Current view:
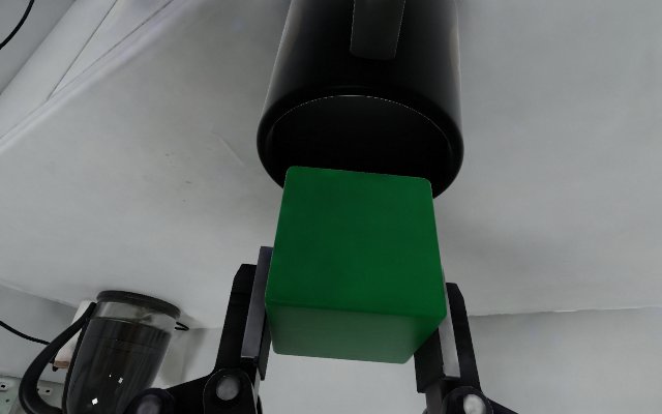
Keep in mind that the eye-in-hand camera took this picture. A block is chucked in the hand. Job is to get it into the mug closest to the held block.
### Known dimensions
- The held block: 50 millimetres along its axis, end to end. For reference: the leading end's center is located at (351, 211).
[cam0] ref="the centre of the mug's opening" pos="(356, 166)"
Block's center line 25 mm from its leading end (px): (349, 268)
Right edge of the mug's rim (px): (448, 175)
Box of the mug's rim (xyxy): [265, 96, 451, 212]

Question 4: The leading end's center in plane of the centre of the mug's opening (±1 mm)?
No
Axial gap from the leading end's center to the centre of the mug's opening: 23 mm
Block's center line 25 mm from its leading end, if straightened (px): (345, 271)
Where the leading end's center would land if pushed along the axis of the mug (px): (356, 165)

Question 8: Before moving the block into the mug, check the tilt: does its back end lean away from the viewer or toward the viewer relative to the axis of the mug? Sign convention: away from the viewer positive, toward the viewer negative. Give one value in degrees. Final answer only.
-6

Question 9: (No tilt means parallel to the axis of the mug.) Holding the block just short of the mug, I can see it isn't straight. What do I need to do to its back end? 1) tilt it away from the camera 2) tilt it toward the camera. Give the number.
1

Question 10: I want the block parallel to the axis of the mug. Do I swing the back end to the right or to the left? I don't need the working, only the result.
Left

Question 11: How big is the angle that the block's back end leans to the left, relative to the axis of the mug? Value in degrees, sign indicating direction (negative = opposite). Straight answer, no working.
-3

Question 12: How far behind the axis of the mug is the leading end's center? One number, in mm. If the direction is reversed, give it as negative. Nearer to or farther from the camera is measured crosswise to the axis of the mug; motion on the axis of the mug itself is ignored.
0

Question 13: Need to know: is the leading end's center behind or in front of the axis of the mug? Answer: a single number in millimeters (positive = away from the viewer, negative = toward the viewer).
0

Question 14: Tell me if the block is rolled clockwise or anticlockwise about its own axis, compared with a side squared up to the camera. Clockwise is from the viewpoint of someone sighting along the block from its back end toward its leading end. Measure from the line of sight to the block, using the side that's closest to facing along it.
Clockwise
